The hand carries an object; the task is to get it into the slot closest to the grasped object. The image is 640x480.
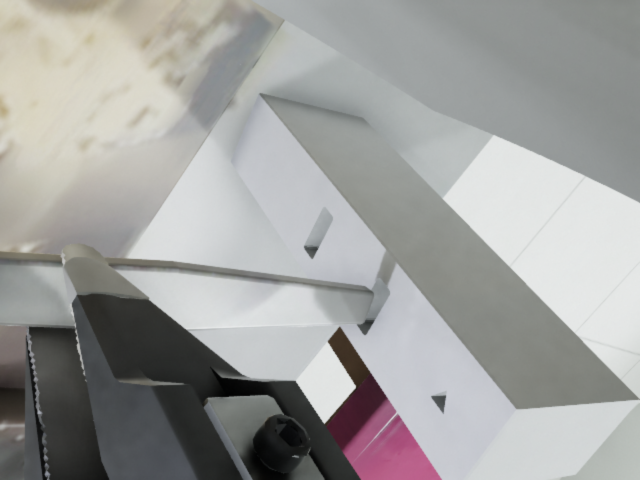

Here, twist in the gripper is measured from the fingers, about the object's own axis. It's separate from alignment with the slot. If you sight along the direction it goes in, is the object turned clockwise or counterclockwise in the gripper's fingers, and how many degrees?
Counterclockwise, 17 degrees
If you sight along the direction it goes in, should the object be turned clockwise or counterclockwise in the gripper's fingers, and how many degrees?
Clockwise, 17 degrees
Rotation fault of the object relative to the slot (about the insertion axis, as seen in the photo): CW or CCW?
CCW
